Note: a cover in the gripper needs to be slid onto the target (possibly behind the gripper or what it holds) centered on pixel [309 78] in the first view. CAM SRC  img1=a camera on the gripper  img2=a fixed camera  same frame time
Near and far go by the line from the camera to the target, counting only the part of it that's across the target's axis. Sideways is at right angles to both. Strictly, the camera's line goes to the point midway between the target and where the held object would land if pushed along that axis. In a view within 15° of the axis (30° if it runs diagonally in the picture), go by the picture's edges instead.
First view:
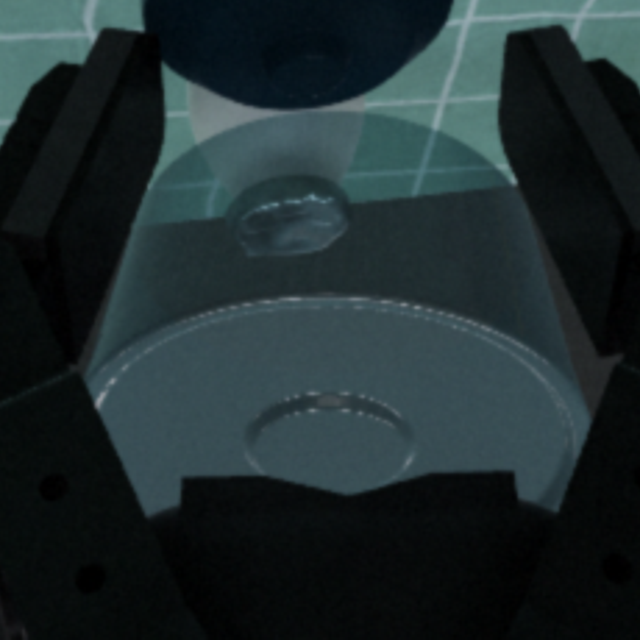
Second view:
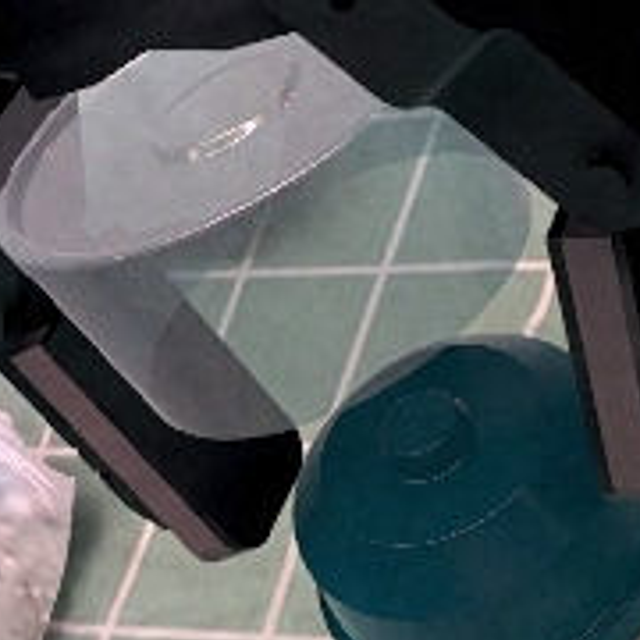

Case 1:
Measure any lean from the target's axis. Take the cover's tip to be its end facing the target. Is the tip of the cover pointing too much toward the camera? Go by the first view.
No
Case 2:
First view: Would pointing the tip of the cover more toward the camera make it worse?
No
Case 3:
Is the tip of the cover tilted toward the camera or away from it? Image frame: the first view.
away
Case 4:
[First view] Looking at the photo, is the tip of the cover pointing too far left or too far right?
It's pointing too far right.
